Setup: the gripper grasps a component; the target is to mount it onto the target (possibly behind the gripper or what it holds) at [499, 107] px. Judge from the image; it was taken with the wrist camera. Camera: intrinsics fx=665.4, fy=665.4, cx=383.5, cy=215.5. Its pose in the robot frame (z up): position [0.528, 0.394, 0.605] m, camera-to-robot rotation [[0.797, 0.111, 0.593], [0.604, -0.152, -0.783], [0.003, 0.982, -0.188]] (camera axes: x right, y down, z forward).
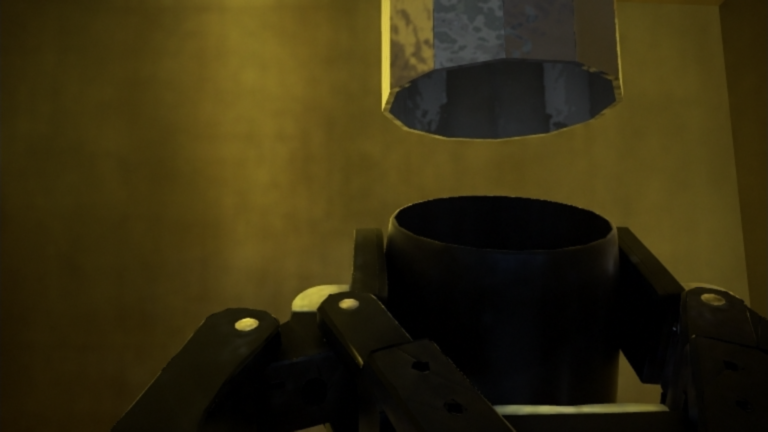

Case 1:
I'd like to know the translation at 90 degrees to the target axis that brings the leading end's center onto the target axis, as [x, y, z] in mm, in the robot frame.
[-11.4, 11.4, 0.0]
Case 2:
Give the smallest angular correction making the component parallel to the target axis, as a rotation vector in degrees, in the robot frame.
[-21, -16, 0]
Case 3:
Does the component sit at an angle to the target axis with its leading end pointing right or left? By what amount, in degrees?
5° right
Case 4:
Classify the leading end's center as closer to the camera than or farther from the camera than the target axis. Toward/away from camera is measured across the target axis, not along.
Farther
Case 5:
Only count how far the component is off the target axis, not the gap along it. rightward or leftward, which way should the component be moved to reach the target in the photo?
rightward
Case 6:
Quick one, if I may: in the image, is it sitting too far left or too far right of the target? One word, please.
left
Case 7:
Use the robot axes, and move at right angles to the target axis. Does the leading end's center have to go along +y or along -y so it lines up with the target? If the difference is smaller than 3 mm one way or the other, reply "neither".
+y
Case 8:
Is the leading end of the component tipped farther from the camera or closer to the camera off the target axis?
Closer
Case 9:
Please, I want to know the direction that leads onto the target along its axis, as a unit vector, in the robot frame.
[0.00, 0.00, -1.00]
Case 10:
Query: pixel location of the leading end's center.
[500, 217]
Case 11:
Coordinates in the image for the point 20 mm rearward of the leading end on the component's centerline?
[496, 299]
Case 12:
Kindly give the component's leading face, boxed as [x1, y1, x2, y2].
[389, 192, 617, 252]
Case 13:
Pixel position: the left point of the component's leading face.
[390, 213]
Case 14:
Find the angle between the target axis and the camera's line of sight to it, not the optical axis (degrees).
70
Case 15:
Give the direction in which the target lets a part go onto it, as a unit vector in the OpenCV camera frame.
[0.00, -0.98, 0.19]
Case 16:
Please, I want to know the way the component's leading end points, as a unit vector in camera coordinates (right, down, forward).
[0.00, -0.97, -0.26]
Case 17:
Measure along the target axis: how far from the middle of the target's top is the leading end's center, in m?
0.021 m
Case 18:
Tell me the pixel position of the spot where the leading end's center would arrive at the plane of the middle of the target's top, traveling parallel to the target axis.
[497, 130]
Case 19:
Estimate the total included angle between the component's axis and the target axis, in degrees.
26
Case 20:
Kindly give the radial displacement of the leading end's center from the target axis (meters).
0.016
